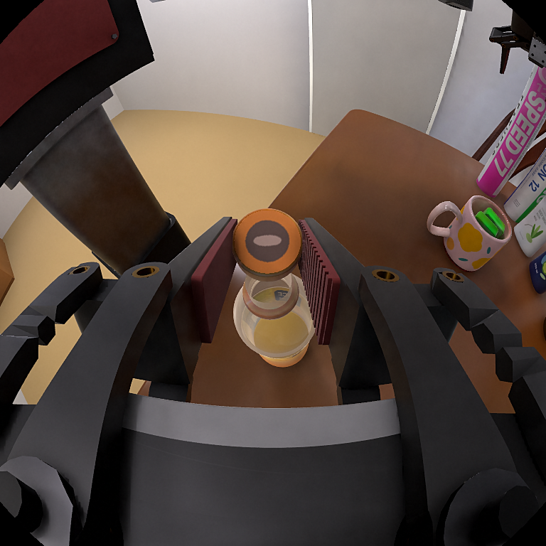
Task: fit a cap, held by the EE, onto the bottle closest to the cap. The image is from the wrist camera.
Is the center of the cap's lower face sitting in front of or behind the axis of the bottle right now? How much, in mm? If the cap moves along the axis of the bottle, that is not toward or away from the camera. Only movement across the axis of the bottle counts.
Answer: 6.9 mm behind

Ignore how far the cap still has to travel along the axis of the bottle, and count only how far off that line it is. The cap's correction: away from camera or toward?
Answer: Toward the camera.

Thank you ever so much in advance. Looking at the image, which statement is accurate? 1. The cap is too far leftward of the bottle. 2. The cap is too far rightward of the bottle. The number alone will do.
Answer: 2

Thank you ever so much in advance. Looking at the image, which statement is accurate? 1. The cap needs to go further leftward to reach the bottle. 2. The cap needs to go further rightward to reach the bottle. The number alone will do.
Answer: 1

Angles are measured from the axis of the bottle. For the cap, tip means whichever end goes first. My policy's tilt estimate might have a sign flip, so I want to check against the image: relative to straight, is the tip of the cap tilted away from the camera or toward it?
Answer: The tip is tilted away from the camera.

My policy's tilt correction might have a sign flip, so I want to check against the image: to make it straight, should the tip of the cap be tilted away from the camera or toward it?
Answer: The tip should be tilted toward the camera.

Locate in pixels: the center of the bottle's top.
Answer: (269, 288)

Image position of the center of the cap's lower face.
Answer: (267, 248)

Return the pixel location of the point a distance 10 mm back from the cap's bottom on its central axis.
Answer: (267, 242)

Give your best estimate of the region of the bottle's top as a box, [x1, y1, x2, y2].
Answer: [242, 264, 297, 315]

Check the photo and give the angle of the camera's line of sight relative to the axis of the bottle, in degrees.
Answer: 23

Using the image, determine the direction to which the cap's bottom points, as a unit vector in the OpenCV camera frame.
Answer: [-0.02, 0.17, 0.98]

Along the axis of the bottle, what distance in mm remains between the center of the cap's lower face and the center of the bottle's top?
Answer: 32.6 mm
